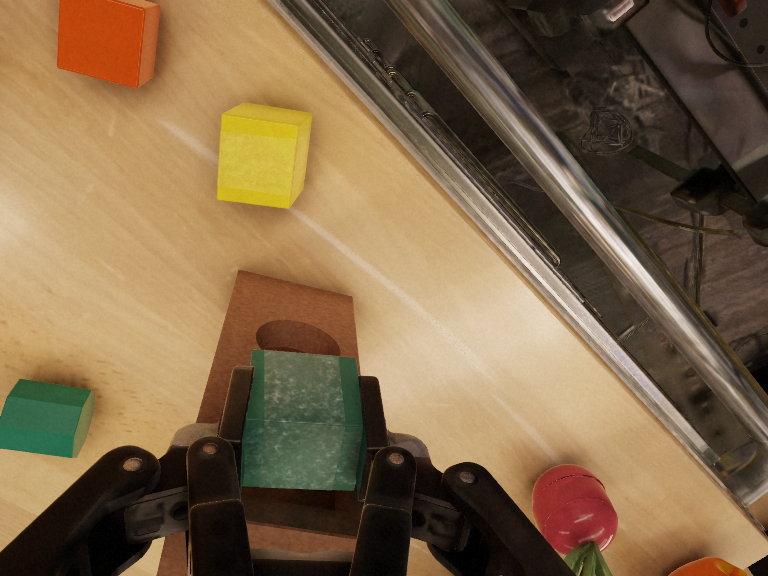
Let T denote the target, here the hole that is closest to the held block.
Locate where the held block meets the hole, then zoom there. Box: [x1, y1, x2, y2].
[190, 306, 460, 576]
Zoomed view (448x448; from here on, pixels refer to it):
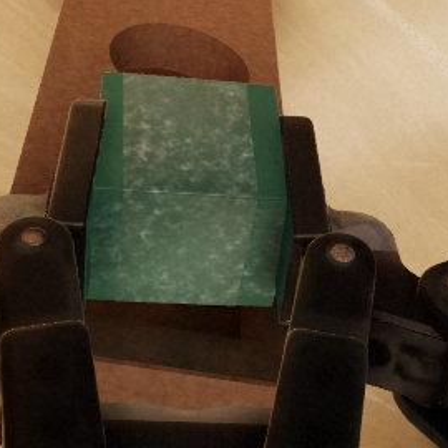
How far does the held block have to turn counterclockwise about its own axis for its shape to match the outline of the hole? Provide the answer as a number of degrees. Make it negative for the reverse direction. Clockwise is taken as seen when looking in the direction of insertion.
-2
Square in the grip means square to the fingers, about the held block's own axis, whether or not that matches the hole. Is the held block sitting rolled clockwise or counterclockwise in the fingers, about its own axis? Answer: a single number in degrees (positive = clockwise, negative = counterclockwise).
-2
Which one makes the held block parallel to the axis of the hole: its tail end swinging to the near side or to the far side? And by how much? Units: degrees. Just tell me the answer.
0°
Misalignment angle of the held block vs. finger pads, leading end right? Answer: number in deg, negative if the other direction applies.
-2
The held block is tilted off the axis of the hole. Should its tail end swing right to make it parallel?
yes
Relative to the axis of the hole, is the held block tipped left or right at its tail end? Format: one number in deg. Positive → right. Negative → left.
-8
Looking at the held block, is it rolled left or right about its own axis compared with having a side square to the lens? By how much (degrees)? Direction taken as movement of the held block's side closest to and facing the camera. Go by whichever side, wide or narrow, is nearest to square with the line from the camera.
6° right
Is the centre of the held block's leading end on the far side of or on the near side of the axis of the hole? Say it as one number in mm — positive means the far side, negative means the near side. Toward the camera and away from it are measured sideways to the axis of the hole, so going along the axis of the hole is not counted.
-2.1
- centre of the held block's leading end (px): [176, 236]
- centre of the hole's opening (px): [169, 250]
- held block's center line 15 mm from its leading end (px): [185, 177]
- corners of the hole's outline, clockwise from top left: [87, 169], [256, 201], [264, 342], [61, 310]
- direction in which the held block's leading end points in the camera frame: [-0.18, 0.90, 0.41]
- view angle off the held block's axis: 50°
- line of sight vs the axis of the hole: 48°
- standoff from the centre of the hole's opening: 6.0 mm
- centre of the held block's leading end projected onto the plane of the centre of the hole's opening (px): [169, 257]
